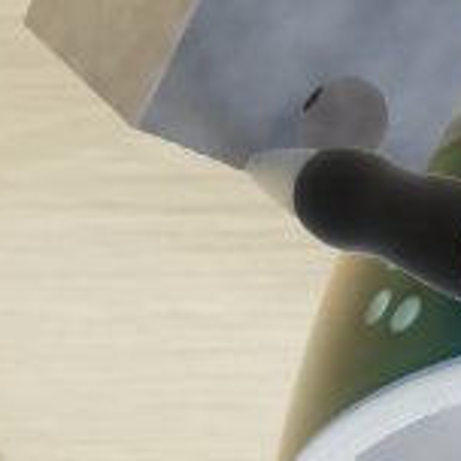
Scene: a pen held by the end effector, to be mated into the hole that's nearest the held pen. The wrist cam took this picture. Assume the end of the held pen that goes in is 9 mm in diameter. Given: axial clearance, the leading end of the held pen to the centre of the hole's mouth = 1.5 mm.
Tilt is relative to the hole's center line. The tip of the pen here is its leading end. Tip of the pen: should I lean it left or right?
Right.
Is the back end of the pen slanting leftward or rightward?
It slants rightward.
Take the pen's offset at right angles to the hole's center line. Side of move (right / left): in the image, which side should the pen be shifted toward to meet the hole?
Right
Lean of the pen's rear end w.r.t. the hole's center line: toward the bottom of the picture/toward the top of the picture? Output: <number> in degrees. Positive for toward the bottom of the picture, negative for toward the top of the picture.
-9
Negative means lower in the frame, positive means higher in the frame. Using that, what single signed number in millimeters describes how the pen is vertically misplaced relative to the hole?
-2.8 mm
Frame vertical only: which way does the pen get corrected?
Toward the top
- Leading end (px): (256, 166)
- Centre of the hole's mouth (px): (343, 123)
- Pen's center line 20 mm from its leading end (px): (344, 196)
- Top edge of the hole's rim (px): (343, 76)
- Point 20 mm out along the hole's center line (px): (422, 182)
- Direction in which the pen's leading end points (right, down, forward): [-0.49, -0.13, 0.86]
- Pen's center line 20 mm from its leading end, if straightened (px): (330, 229)
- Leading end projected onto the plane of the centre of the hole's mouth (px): (251, 161)
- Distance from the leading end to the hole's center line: 11.0 mm
